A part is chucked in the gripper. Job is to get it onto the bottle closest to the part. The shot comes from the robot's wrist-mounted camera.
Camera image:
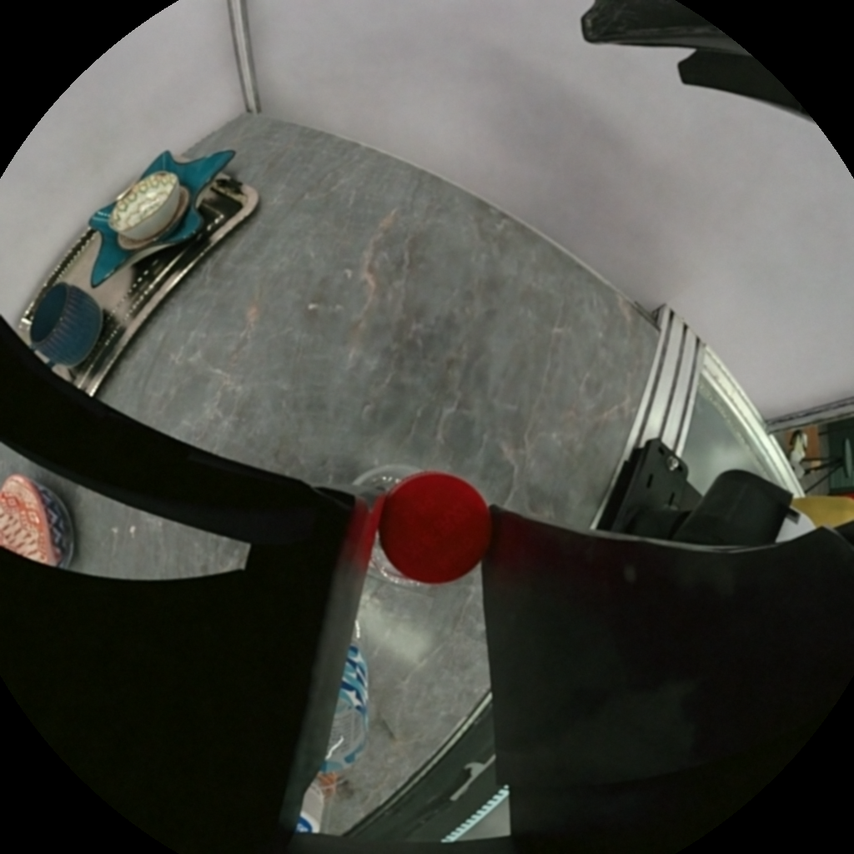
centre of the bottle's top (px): x=413, y=547
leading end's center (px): x=431, y=523
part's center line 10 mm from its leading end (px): x=436, y=530
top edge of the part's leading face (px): x=431, y=471
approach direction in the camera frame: [-0.15, 0.17, 0.97]
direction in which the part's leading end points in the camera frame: [-0.11, 0.12, 0.99]
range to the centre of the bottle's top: 10.1 cm
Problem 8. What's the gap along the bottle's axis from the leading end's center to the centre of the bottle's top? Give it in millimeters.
Unclear when looking along the axis: about 5 to 17 mm. A look from the side would help.
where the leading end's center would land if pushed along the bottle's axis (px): x=426, y=520
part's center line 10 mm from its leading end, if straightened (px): x=438, y=528
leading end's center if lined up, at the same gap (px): x=416, y=552
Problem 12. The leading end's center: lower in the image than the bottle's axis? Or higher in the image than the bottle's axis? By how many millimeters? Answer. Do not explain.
higher, 7.7 mm
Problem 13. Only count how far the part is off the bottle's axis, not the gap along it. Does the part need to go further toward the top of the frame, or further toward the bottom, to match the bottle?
Further toward the bottom
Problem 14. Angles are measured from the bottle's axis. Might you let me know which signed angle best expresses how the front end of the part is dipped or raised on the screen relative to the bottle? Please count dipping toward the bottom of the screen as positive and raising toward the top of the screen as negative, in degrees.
-3°
